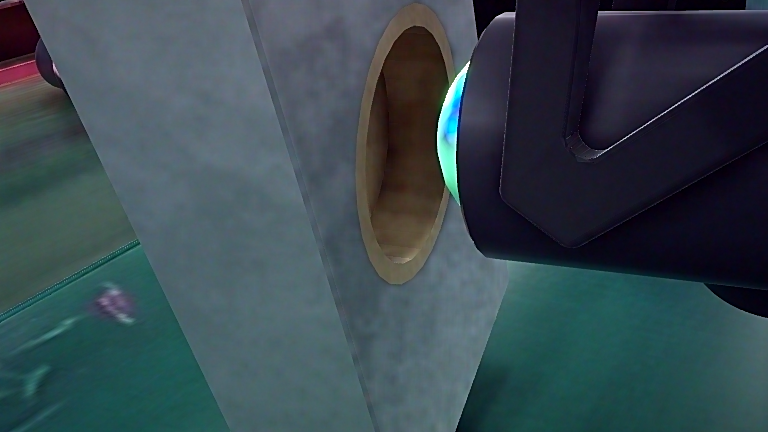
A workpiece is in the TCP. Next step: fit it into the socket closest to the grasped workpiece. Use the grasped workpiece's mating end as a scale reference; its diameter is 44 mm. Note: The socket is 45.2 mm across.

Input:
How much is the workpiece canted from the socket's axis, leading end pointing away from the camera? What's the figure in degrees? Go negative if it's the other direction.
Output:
+4

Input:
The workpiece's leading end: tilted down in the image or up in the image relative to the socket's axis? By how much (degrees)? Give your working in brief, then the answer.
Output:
Leading end at (446, 134)
50 mm back along its center line: (733, 149)
If it were straight, that would be at (734, 155)
The difference has a component of 5.5 px up in the image
At about 6.16 px/mm, that's 5.5 / 6.16 = 0.9 mm
Its tail end leans asin(0.9 / 50) = 1° that way, so its leading end points down in the image
So: 1 deg down

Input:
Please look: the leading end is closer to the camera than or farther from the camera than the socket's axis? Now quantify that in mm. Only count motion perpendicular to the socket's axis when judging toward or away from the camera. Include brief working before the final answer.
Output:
Leading end at (446, 134), socket at (413, 146)
Gap along the axis ≈ 7.2 mm
Pushed straight in, it lands at (410, 131)
Its miss has a component of 4.1 px closer to the camera
Scale that way ≈ 1.86 px/mm
Offset = 4.1 / 1.86 = 2.2 mm
So: 2.2 mm closer

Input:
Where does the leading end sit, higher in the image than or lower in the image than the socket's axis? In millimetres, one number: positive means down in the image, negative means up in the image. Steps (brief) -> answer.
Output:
Leading end at (446, 134), socket at (413, 146)
Gap along the axis ≈ 7.2 mm
Pushed straight in, it lands at (410, 131)
Its miss has a component of 14.2 px up in the image
Scale that way ≈ 5.3 px/mm
Offset = 14.2 / 5.3 = 2.7 mm
So: -2.7
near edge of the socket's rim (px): (366, 143)
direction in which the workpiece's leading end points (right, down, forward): [-0.89, -0.09, 0.44]
